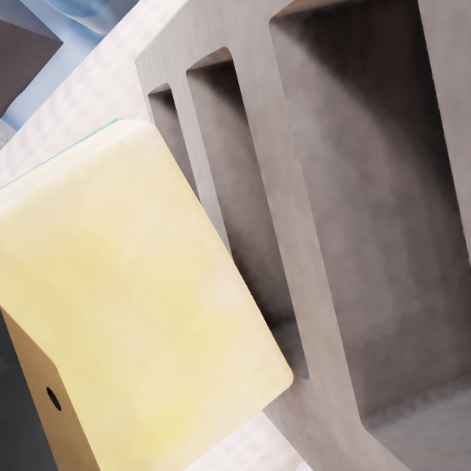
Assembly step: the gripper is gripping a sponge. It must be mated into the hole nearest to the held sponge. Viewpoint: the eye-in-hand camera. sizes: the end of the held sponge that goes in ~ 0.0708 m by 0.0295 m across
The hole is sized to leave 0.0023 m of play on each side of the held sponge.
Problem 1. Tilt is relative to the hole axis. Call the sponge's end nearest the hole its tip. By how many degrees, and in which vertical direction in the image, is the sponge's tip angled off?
16° up
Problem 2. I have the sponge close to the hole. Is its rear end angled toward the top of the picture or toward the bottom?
Bottom
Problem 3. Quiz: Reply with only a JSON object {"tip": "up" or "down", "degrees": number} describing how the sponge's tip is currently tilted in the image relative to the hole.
{"tip": "up", "degrees": 16}
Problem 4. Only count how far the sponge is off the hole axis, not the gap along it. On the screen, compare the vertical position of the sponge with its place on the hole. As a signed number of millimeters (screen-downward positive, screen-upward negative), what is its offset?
+4.8 mm
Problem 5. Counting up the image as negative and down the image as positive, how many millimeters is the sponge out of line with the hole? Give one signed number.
+4.8 mm
